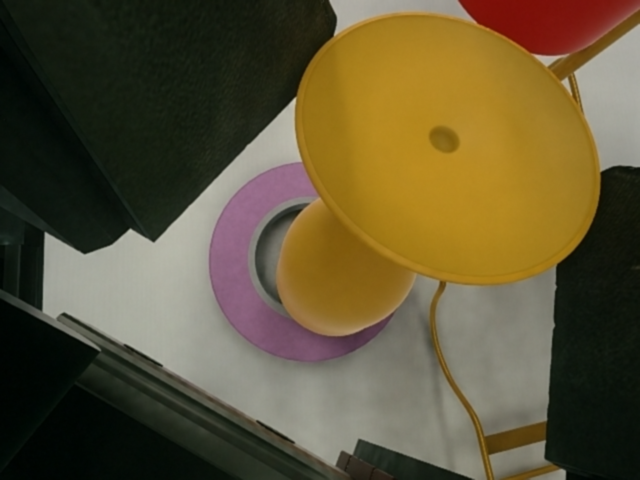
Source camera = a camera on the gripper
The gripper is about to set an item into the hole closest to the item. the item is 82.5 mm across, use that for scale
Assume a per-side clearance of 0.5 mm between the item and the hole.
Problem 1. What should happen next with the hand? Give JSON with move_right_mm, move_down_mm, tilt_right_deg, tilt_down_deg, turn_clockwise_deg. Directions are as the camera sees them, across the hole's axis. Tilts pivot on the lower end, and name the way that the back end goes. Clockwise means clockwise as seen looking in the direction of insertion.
{"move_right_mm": -15.6, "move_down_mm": -13.8, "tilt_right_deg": -2, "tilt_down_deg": 11, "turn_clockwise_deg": 0}
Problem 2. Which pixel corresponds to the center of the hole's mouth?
(311, 257)
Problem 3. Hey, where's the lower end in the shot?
(334, 276)
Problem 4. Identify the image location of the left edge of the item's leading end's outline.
(276, 275)
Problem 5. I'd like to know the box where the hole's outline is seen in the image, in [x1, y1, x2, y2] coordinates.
[255, 203, 366, 314]
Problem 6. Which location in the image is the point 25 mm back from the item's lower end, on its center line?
(340, 268)
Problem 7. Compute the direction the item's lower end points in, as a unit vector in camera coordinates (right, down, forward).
[-0.13, 0.32, 0.94]
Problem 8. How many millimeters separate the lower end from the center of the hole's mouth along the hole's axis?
Hard to tell from nearly end-on: about 0 to 15 mm. A side view would help.
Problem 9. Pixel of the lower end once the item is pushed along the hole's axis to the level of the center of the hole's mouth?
(332, 276)
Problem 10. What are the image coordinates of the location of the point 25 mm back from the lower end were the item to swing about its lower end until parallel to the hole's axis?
(339, 275)
